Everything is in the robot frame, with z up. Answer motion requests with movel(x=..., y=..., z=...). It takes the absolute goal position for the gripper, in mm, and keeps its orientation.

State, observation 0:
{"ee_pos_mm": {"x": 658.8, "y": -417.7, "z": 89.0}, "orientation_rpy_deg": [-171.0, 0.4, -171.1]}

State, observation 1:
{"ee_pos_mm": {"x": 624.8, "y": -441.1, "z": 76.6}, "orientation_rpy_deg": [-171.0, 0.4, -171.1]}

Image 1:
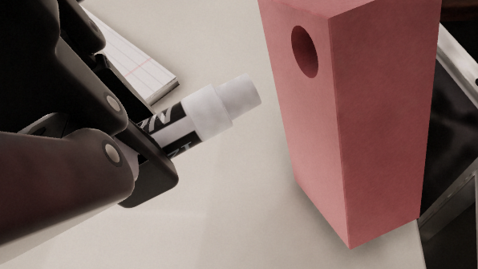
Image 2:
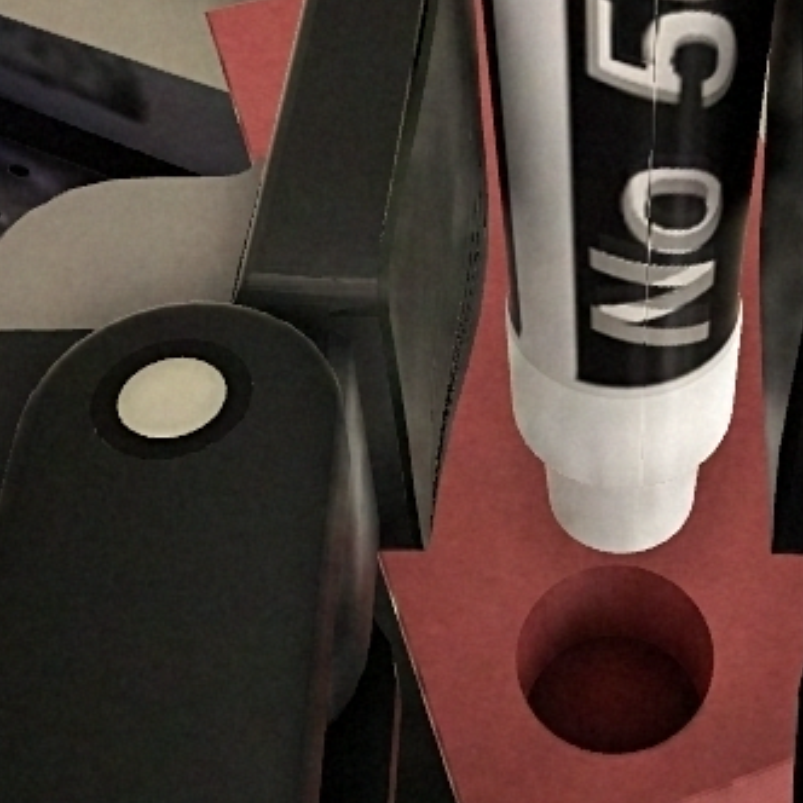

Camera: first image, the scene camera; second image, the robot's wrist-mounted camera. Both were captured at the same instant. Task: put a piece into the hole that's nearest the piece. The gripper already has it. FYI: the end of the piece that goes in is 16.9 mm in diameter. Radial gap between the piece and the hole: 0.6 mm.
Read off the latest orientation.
[-171.0, 0.4, -171.1]
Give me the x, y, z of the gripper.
{"x": 624.8, "y": -441.1, "z": 76.6}
